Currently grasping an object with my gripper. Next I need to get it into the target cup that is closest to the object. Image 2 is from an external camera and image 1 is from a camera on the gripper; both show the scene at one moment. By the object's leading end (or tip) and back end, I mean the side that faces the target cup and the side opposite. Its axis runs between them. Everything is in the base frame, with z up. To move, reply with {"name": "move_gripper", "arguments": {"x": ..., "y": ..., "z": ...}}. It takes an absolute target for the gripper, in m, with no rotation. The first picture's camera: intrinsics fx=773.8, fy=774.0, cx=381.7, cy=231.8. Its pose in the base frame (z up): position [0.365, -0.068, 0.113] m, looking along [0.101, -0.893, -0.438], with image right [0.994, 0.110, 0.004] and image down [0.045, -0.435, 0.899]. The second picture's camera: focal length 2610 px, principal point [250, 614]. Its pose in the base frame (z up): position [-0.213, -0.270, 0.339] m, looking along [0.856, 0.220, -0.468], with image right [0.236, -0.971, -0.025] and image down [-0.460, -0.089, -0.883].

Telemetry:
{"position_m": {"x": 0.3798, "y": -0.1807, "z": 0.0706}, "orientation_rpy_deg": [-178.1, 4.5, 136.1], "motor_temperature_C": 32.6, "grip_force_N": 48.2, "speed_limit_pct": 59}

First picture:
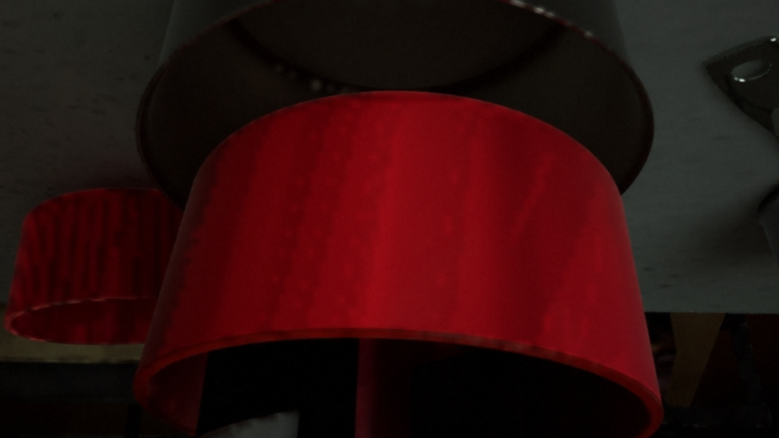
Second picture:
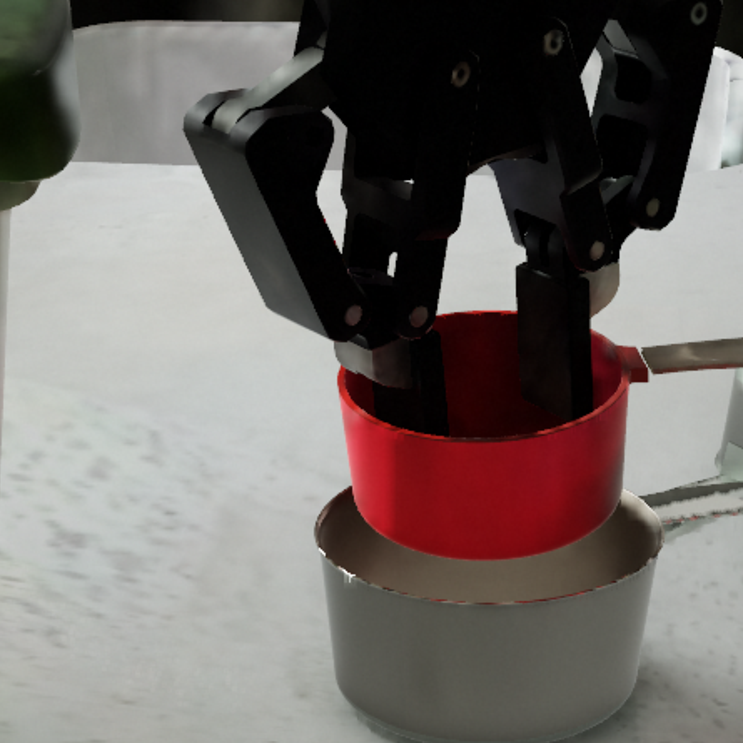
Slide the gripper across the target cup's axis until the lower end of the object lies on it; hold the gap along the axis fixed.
{"name": "move_gripper", "arguments": {"x": 0.3789, "y": -0.1811, "z": 0.0706}}

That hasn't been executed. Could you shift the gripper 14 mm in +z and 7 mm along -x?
{"name": "move_gripper", "arguments": {"x": 0.3728, "y": -0.1807, "z": 0.0846}}
